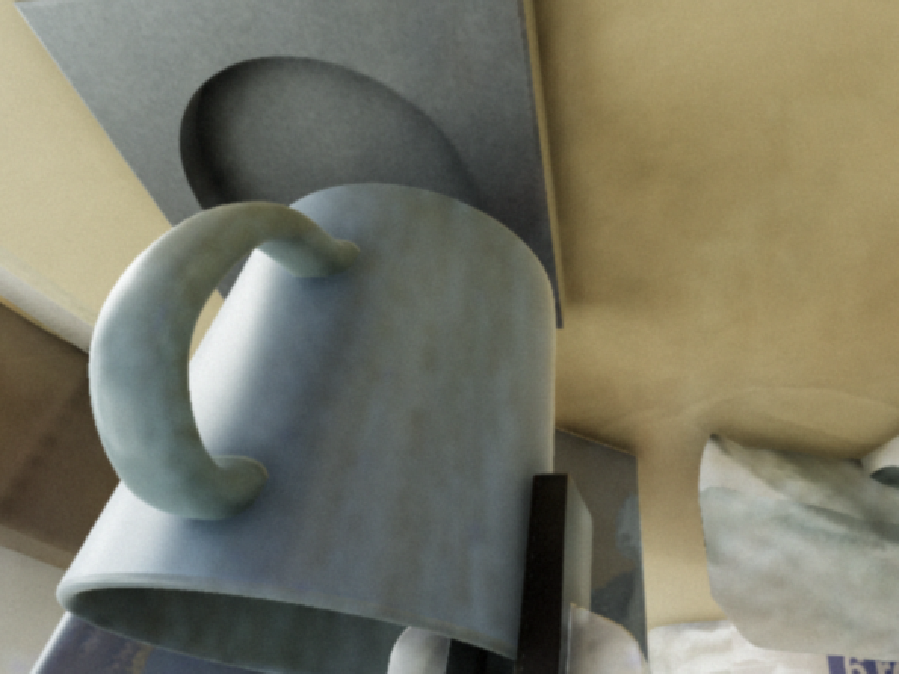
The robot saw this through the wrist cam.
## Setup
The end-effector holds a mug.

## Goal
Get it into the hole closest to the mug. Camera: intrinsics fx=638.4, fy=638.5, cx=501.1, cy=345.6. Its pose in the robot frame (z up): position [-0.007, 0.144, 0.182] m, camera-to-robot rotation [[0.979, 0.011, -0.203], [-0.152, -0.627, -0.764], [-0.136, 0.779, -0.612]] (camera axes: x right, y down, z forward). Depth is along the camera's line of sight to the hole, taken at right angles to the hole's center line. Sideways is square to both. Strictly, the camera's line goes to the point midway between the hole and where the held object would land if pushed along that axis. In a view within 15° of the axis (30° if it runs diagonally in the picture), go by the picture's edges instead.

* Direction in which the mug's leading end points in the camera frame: [0.12, -0.81, 0.58]
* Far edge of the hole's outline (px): (306, 288)
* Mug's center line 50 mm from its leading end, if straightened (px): (358, 461)
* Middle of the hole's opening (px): (332, 200)
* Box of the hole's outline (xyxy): [179, 56, 478, 301]

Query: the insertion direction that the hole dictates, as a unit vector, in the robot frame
[0.00, 0.00, -1.00]

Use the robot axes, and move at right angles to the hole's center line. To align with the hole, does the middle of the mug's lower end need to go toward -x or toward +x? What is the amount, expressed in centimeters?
-x, 2.62 cm
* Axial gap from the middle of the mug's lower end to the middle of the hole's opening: 2.61 cm
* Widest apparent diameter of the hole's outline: 319 px
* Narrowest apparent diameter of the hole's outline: 217 px

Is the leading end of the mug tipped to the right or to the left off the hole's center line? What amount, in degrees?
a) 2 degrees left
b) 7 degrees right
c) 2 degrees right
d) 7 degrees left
a
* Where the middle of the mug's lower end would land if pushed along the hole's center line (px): (429, 231)
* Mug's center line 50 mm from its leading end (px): (364, 466)

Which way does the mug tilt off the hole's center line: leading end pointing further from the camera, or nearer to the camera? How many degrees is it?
Nearer, 2 degrees

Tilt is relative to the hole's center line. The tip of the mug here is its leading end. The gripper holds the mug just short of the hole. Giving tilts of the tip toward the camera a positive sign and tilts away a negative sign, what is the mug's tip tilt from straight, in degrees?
+2°

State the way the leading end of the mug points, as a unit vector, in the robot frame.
[-0.01, 0.05, -1.00]

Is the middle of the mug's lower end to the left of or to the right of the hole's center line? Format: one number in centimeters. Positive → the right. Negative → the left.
2.87

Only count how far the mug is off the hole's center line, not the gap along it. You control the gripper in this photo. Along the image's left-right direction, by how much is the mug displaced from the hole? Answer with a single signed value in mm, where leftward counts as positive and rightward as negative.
-28.7 mm
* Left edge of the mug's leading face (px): (262, 243)

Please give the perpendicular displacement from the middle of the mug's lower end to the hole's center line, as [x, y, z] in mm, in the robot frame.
[-26.2, 12.3, 0.0]
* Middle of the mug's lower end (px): (409, 295)
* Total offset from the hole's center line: 2.89 cm
